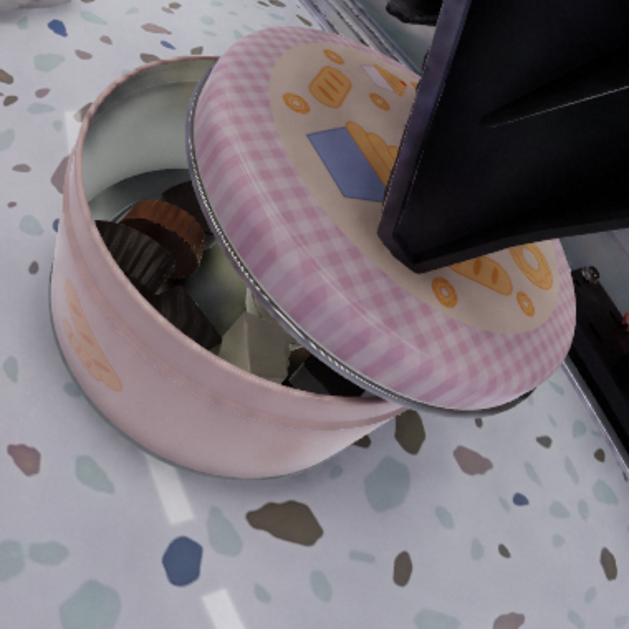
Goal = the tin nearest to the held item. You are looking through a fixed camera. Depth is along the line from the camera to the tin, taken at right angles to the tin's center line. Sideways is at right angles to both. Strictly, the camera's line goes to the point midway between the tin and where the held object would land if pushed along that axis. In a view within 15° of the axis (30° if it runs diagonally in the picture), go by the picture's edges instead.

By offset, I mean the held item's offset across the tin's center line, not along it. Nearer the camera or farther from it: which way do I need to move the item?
Nearer the camera.
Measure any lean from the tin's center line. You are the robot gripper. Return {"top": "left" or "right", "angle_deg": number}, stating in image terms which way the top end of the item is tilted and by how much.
{"top": "right", "angle_deg": 4}
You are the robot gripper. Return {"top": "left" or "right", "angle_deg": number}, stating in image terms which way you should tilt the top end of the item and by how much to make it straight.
{"top": "left", "angle_deg": 4}
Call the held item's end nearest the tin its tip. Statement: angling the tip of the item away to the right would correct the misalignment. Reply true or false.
true
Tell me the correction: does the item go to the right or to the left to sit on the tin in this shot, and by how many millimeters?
To the left, 24.7 millimeters
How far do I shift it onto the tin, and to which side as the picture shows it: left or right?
24.7 mm to the left
